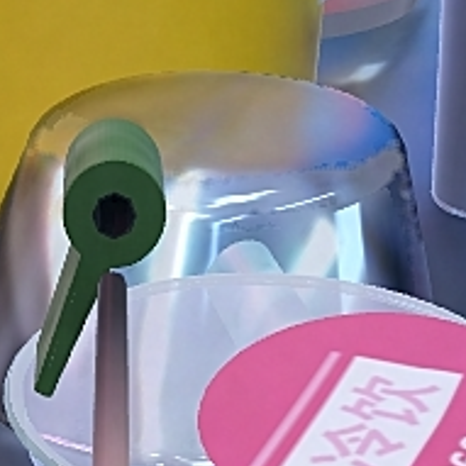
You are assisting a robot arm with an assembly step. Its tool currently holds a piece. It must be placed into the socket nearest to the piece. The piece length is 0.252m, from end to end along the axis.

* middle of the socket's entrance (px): [114, 215]
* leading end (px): [112, 285]
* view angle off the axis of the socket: 20°
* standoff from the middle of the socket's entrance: 13.8 mm
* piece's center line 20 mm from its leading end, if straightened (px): [113, 341]
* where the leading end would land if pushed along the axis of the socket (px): [111, 250]
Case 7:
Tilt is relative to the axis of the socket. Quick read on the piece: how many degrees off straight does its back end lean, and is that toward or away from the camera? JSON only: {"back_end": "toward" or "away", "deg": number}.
{"back_end": "away", "deg": 5}
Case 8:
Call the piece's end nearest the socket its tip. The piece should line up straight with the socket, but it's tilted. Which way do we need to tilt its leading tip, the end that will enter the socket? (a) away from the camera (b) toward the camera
a
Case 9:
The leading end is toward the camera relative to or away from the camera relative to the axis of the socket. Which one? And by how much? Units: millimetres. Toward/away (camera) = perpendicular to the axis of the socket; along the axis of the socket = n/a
away, 5.5 mm
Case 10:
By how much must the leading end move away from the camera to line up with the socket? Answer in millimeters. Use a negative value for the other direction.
-5.5
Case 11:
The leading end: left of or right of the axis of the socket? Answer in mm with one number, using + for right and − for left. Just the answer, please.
-0.6
